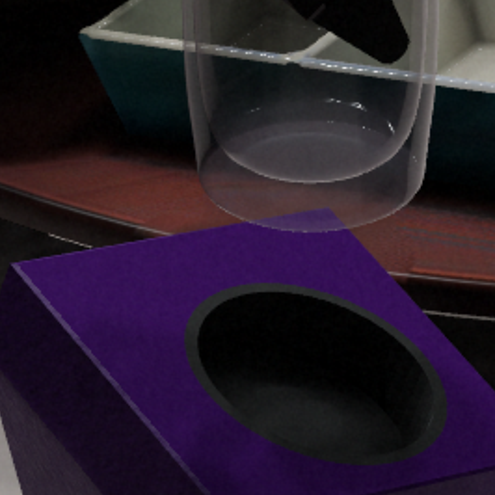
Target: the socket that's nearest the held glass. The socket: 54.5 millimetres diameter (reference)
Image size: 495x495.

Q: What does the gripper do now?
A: Swing the held glass's back end 19 degrees right, pivoting on its leading end. Shift the held glass 17.3 mm right and 13.3 mm towards the camera. Then slide it straight in.
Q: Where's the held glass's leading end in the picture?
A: (311, 175)
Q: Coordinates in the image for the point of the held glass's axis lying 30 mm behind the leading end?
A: (310, 55)
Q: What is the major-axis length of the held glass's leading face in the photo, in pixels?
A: 226 px
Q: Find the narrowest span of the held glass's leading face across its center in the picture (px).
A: 114 px
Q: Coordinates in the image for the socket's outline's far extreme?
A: (342, 306)
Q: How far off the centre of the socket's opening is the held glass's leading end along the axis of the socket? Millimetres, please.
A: 38.3 mm
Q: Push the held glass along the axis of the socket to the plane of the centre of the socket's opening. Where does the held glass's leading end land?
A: (256, 310)
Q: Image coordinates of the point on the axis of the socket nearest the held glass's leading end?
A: (372, 237)
